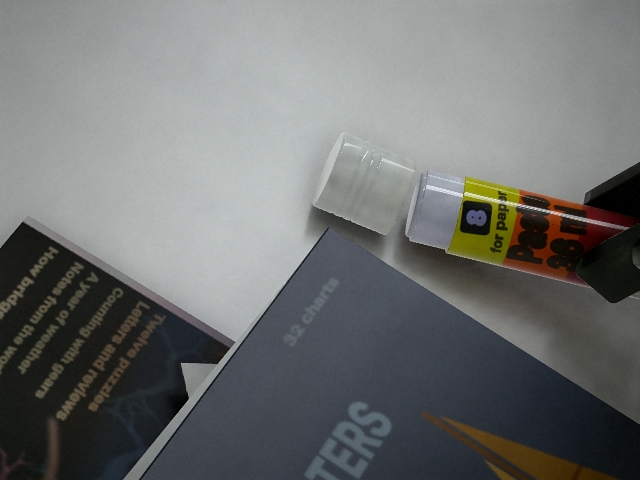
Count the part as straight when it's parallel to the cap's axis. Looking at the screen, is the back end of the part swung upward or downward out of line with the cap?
upward
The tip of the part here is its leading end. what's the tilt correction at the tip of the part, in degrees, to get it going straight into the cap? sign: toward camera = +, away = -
+4°
